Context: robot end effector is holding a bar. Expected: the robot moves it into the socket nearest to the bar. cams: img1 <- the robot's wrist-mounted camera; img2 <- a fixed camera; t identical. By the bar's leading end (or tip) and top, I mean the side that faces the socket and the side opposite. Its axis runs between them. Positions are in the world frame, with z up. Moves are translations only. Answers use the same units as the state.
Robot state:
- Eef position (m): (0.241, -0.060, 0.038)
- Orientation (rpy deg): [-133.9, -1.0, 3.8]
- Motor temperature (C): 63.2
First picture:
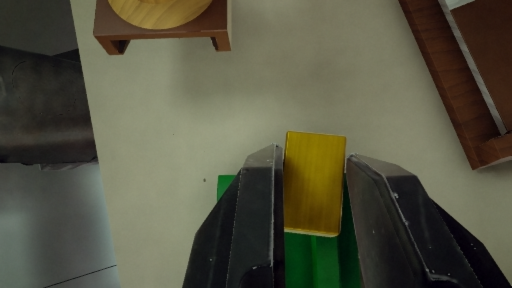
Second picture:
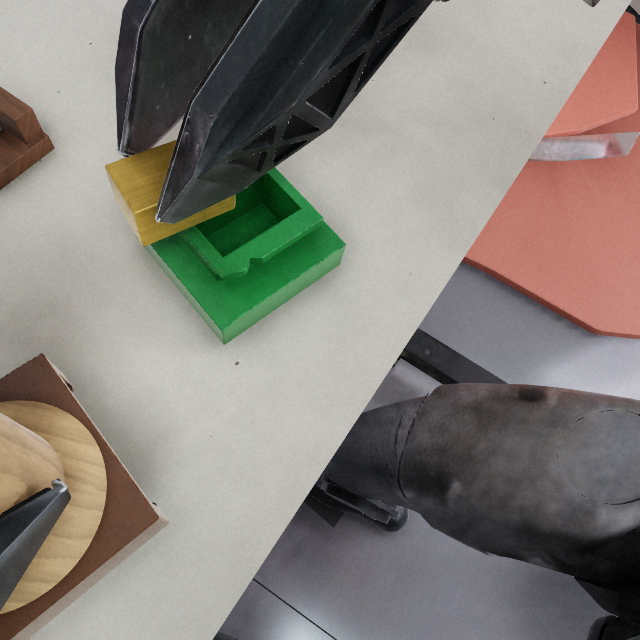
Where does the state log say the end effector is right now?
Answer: (0.241, -0.060, 0.038)
